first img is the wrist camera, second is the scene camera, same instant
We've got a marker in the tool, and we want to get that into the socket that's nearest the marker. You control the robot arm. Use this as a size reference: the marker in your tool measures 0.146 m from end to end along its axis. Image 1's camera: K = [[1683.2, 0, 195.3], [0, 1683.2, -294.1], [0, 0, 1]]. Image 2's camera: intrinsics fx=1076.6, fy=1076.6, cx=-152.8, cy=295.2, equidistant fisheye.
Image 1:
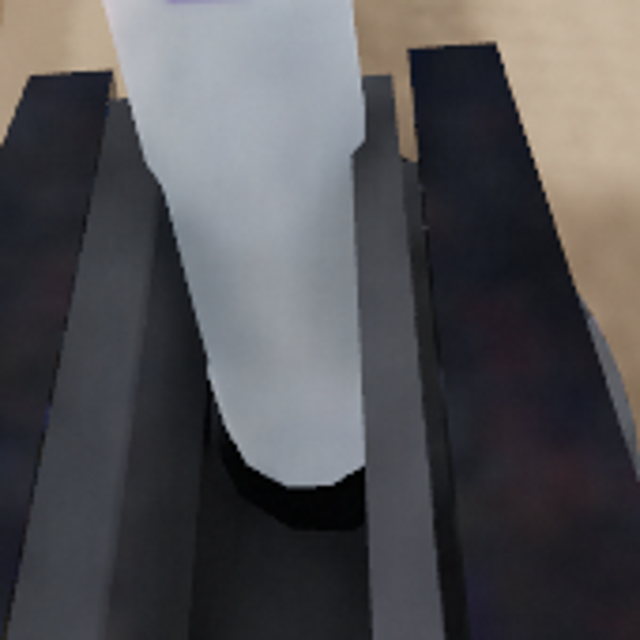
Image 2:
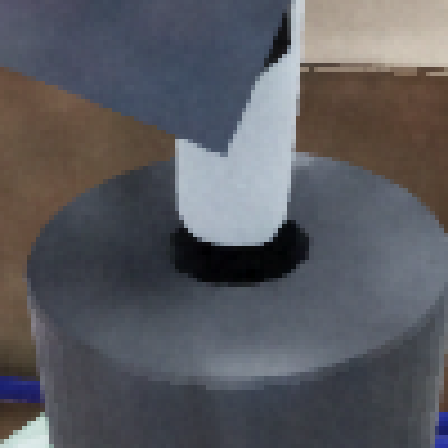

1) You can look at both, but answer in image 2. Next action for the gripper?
Swing the marker's back end 6 deg to the left and 10 deg nearer to the camera, pivoting on its lower end. Then slide it straight in.
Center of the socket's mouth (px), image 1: [318, 418]
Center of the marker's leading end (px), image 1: [310, 420]
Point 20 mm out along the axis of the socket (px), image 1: [364, 235]
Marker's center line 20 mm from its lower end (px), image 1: [269, 204]
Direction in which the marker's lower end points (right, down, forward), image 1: [0.14, 0.76, 0.63]
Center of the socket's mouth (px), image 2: [238, 245]
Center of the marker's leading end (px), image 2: [231, 229]
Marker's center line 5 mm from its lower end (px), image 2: [234, 169]
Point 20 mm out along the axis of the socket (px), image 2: [221, 3]
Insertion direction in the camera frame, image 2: [0.22, 0.83, 0.51]
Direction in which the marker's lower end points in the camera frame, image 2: [0.07, 0.92, 0.39]
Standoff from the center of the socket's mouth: 1 mm
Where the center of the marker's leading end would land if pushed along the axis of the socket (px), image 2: [231, 241]
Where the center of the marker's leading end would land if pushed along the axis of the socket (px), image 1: [308, 429]
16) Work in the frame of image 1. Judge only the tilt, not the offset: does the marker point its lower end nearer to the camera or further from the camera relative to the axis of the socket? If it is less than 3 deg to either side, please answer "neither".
neither
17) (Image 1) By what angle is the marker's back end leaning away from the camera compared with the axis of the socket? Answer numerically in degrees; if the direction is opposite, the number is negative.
1
